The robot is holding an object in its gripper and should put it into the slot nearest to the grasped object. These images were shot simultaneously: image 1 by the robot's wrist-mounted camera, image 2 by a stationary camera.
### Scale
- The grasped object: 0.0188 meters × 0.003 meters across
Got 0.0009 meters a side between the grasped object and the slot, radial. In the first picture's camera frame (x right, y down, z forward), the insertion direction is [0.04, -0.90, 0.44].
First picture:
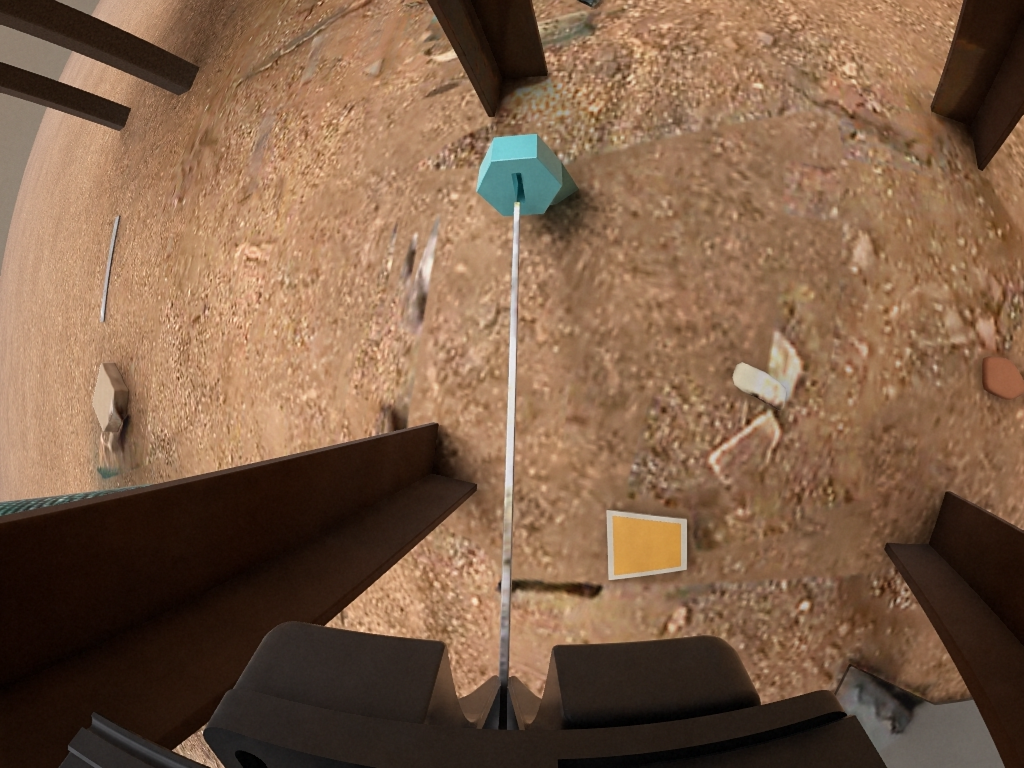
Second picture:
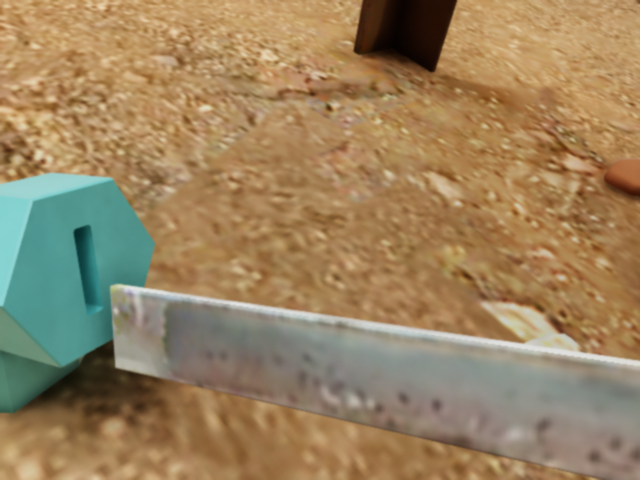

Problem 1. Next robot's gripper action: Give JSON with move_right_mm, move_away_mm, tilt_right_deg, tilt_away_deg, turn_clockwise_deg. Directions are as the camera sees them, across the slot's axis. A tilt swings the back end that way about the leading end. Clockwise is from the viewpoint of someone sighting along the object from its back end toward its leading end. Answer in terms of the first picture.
{"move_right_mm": 0.1, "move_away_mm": -11.4, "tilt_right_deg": -1, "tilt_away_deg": 2, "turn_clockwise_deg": -7}
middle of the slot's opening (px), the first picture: [518, 188]
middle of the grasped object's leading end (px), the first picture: [517, 215]
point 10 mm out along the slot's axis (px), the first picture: [518, 201]
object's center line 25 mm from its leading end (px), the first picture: [516, 250]
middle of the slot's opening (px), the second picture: [88, 270]
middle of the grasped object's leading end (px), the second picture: [116, 326]
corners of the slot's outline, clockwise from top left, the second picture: [72, 229], [90, 223], [103, 308], [87, 316]
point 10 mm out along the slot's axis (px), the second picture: [121, 276]
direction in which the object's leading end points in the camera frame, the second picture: [-0.89, -0.08, 0.45]
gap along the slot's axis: 8.5 mm
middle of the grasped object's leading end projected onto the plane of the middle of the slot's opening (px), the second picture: [89, 319]
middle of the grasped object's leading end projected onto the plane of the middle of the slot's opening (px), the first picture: [517, 205]
